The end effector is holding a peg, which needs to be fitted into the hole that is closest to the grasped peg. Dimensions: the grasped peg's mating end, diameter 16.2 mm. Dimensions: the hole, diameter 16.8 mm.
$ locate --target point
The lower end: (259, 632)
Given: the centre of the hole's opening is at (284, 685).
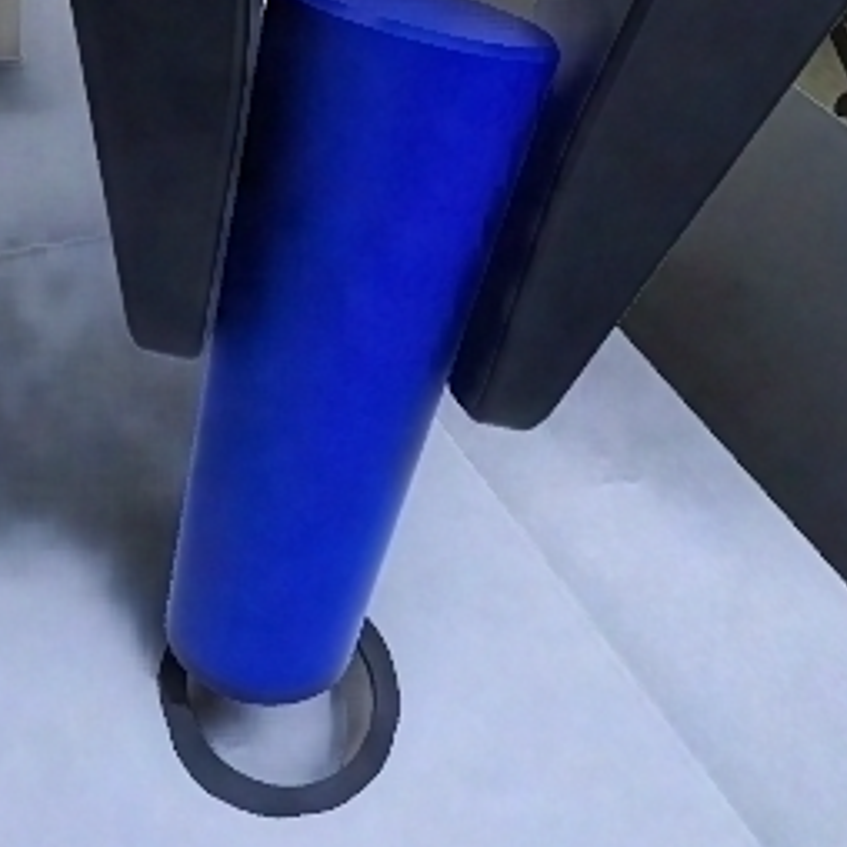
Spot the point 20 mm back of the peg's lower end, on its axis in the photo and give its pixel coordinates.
(307, 446)
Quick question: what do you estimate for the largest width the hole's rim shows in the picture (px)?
195
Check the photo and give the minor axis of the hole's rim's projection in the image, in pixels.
179
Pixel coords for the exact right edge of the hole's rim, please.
(376, 695)
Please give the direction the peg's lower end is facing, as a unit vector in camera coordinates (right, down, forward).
[-0.22, 0.79, 0.58]
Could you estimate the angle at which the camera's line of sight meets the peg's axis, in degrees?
43.1
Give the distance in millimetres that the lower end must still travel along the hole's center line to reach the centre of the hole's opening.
4 mm
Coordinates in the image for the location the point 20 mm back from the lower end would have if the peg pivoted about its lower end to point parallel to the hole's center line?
(327, 516)
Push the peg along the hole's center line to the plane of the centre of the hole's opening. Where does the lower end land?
(249, 649)
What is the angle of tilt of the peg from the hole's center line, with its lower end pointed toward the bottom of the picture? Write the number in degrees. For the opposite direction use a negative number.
18.4
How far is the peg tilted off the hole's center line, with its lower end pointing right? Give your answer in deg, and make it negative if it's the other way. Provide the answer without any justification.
3.5
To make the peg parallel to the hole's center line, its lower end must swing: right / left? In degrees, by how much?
3.5° left
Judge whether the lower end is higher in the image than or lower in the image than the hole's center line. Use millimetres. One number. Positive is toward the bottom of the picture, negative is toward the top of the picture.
-3
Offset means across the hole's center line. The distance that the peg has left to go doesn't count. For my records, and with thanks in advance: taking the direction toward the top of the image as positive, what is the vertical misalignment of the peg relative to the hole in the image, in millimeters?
+3 mm
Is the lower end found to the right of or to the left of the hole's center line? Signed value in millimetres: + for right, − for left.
-3
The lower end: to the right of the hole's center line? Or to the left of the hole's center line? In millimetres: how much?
3 mm left
